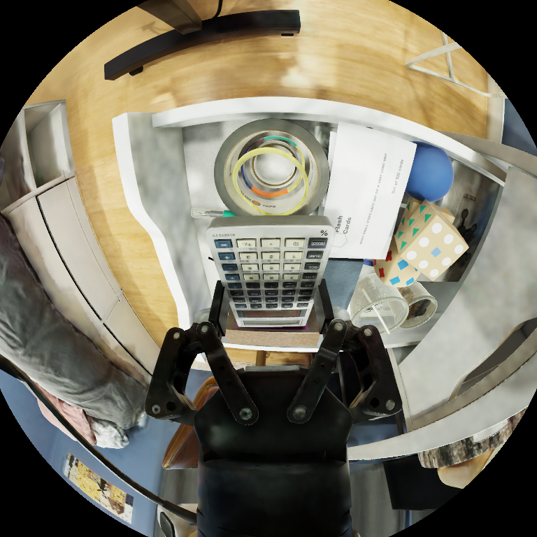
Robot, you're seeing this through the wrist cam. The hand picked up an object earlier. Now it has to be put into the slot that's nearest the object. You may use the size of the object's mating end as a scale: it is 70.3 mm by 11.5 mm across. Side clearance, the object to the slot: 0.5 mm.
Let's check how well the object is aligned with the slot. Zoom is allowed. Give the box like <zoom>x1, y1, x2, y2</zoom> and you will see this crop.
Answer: <zoom>170, 150, 370, 350</zoom>
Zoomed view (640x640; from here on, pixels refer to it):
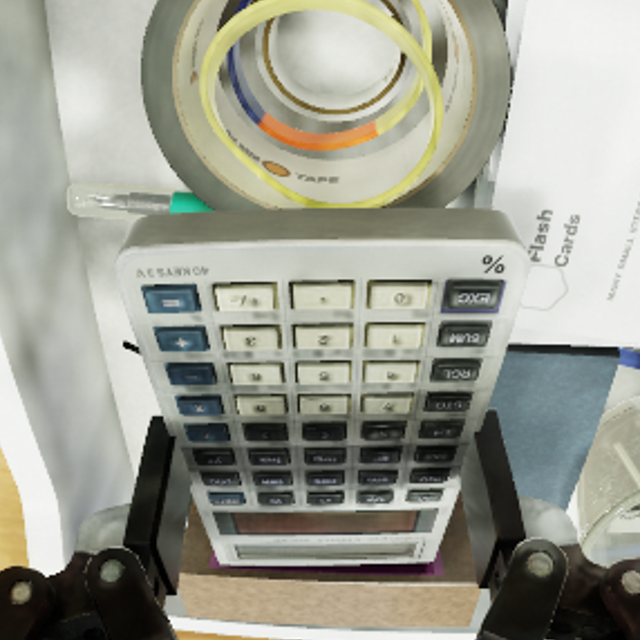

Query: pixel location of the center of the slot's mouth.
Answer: (326, 557)

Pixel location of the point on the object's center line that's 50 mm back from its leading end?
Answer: (325, 476)

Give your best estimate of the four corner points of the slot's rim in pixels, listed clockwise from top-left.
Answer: (224, 537), (431, 544), (434, 574), (219, 566)

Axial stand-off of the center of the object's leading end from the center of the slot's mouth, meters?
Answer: 0.0037 m

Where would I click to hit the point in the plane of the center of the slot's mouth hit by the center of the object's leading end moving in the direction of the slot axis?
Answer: (326, 556)

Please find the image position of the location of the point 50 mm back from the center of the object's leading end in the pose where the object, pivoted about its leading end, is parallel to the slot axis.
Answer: (326, 439)

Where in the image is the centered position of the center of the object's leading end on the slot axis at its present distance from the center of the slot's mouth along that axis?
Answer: (326, 550)

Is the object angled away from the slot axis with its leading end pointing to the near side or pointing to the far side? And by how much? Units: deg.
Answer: Far side, 15°

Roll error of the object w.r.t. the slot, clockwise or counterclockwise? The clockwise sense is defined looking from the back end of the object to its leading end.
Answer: Counterclockwise

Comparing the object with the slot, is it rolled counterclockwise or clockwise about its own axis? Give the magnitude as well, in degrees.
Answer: Counterclockwise, 3°

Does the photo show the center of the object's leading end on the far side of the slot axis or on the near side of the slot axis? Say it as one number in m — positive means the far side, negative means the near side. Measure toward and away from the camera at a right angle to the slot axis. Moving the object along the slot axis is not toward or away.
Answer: +0.0002
